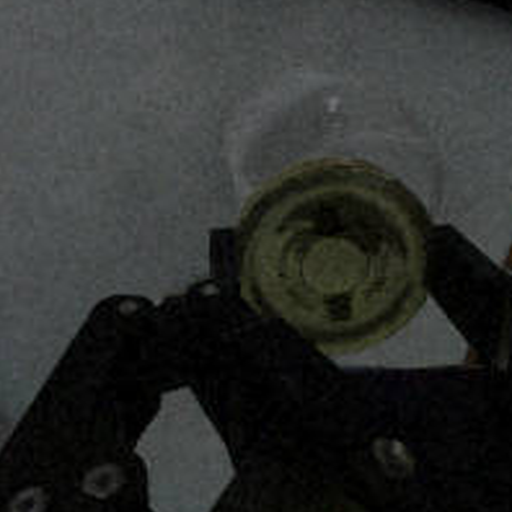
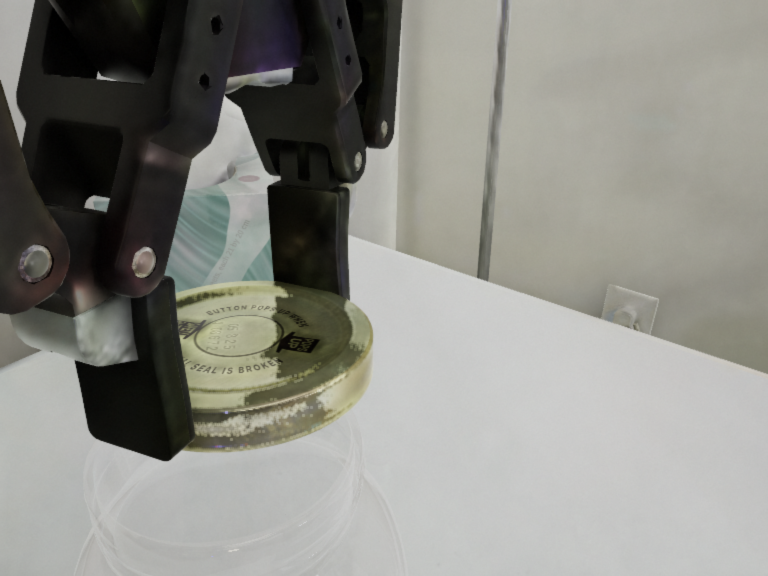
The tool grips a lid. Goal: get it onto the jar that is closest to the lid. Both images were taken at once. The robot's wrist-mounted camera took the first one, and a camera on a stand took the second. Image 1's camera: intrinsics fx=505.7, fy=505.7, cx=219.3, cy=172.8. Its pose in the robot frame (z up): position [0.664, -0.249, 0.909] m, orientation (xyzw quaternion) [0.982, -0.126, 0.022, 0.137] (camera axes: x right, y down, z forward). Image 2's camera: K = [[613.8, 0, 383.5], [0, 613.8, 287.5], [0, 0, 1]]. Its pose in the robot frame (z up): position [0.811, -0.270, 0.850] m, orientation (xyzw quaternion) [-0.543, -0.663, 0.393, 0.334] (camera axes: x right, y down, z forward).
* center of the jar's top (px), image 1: [380, 220]
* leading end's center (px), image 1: [326, 251]
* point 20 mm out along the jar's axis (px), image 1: [406, 243]
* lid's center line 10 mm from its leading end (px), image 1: [333, 266]
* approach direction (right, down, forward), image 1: [-0.08, -0.26, 0.96]
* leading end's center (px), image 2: [243, 369]
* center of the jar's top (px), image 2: [227, 439]
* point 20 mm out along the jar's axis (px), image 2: [217, 366]
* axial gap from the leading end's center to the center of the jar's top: 4.1 mm
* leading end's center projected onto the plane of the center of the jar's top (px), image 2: [245, 382]
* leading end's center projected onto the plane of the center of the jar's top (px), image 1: [323, 246]
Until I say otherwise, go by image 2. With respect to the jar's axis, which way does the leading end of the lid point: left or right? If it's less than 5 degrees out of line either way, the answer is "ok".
ok
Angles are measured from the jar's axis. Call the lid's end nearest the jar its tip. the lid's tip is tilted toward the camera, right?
yes
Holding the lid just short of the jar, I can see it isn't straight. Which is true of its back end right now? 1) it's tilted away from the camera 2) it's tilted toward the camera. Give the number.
1
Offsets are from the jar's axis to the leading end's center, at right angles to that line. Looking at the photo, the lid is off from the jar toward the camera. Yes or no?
No
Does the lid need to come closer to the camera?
Yes.
